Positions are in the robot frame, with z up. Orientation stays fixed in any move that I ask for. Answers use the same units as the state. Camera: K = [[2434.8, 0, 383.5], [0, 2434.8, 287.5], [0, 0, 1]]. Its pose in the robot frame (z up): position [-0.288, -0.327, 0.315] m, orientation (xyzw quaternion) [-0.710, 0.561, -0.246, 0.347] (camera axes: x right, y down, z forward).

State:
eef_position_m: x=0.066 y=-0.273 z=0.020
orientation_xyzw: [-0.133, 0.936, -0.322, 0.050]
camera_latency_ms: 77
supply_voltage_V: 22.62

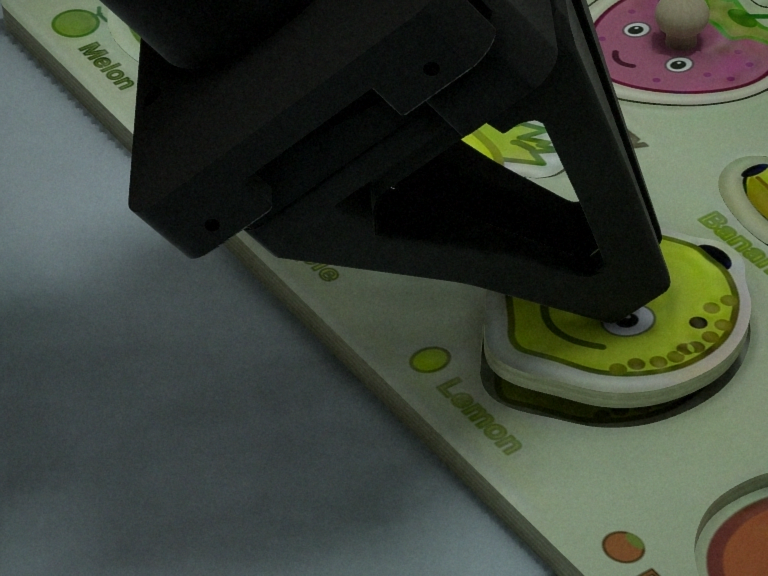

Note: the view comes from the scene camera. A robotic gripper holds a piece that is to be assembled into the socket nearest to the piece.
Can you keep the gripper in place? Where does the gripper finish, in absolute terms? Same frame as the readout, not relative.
x=0.066 y=-0.273 z=0.020
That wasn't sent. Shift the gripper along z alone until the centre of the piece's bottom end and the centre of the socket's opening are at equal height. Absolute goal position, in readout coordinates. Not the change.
x=0.066 y=-0.273 z=0.016
